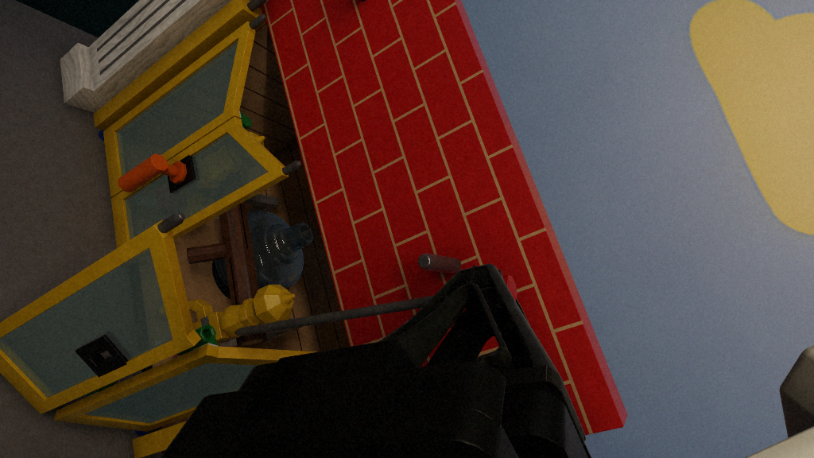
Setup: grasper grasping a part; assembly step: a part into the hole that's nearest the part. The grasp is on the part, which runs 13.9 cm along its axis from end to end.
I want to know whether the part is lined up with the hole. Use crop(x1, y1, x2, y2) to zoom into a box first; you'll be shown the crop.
crop(180, 270, 300, 390)
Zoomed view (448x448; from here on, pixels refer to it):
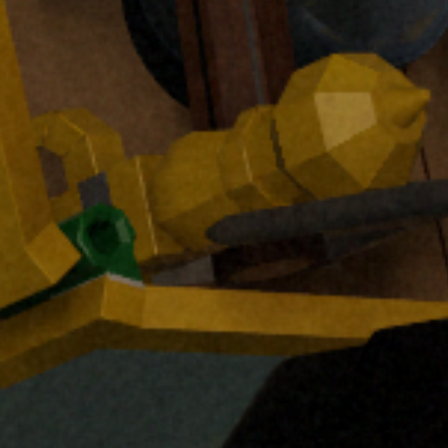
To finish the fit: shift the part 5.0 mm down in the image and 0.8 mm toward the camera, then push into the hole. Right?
No. That move goes the wrong way. Swing the part's back end 10 deg up in the image and 5 deg away from the camera, pivoting on its leading end. Shift the part 5.0 mm up in the image and 0.8 mm toward the camera. Then push it straight in.
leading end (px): (209, 234)
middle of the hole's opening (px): (108, 235)
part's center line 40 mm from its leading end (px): (442, 196)
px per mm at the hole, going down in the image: 7.6
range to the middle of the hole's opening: 26.4 cm
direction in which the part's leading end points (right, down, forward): [-0.86, 0.21, 0.47]
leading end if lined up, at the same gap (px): (190, 199)
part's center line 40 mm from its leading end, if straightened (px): (440, 135)
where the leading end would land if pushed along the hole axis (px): (127, 269)
